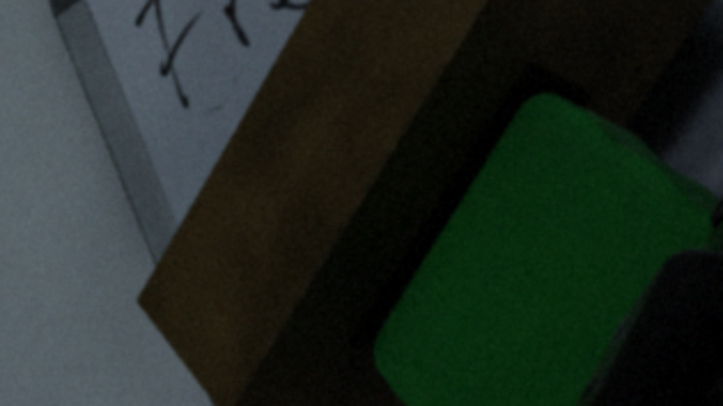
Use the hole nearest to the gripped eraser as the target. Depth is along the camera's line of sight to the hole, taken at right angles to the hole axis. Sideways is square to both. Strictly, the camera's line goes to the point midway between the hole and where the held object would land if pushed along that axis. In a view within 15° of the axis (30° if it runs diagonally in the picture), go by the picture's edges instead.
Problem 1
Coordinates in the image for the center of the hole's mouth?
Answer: (472, 217)

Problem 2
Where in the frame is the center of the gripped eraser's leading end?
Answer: (482, 231)

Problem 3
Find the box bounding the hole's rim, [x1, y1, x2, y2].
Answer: [347, 61, 595, 348]

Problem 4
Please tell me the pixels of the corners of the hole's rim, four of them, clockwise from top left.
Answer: (529, 61), (595, 93), (426, 348), (347, 343)

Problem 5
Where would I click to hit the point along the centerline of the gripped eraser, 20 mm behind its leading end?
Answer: (556, 298)

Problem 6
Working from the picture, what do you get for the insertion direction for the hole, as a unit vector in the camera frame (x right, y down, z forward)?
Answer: [-0.65, -0.57, 0.50]

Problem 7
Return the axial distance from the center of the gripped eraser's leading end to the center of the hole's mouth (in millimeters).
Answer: 3

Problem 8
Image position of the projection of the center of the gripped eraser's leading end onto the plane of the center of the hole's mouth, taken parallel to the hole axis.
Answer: (470, 220)

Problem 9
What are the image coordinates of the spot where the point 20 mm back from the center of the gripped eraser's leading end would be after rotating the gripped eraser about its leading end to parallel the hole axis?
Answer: (558, 301)

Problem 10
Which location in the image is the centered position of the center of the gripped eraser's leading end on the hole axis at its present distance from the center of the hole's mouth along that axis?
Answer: (484, 228)

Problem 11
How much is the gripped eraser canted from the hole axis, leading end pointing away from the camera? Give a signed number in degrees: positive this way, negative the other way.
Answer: 3.7

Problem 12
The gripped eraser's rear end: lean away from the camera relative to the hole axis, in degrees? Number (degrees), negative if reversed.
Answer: -3.7

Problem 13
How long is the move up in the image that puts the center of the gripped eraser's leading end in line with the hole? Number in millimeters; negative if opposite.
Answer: 1
